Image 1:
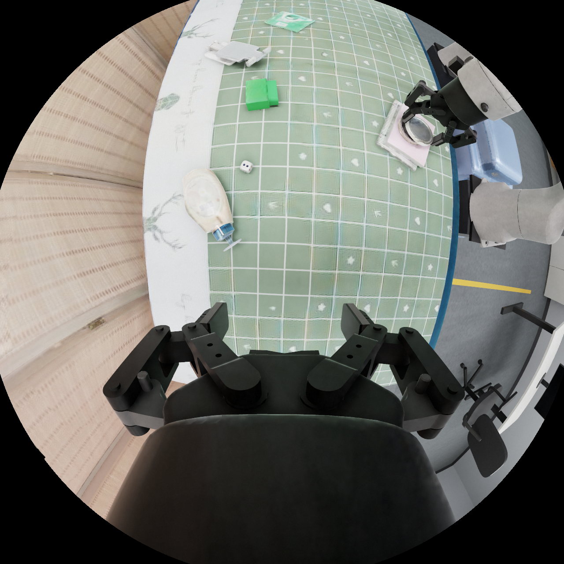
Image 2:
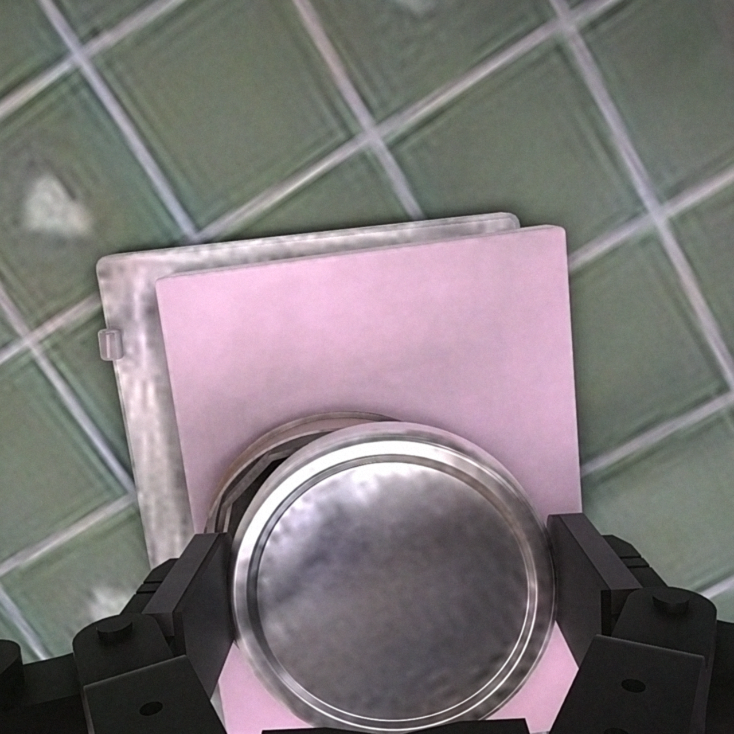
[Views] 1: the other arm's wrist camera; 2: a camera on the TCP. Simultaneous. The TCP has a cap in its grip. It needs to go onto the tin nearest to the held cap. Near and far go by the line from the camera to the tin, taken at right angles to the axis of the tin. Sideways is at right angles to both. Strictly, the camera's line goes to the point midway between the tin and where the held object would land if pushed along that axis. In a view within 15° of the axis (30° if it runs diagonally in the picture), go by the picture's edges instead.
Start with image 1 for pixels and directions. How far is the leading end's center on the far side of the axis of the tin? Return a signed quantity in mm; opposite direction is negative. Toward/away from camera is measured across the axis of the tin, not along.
4
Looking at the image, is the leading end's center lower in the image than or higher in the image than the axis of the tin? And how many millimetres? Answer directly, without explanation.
9 mm lower
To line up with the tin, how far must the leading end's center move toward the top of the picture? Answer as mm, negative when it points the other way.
9
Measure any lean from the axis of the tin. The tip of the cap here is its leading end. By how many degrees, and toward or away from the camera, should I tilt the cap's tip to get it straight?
6 degrees, away from the camera.
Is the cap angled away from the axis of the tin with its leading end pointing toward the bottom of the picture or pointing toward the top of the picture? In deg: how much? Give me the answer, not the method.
2 degrees down
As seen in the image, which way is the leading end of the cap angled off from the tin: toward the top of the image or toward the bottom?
bottom
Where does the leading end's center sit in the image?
(418, 131)
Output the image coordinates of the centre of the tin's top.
(413, 129)
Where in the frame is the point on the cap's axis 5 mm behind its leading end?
(419, 130)
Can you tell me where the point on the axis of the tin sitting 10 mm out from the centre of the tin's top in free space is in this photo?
(416, 127)
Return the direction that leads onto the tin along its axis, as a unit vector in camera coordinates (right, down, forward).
[0.01, -0.27, 0.96]
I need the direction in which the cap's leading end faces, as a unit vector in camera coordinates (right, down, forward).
[-0.04, -0.18, 0.98]
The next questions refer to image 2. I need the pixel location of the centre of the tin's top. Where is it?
(346, 567)
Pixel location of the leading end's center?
(391, 576)
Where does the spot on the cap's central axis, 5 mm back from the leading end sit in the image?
(391, 586)
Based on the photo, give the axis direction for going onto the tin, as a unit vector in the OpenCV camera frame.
[0.03, -0.23, 0.97]
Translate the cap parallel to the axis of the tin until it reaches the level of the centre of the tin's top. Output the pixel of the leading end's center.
(391, 566)
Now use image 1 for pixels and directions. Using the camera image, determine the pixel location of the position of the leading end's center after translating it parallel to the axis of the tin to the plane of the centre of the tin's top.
(417, 132)
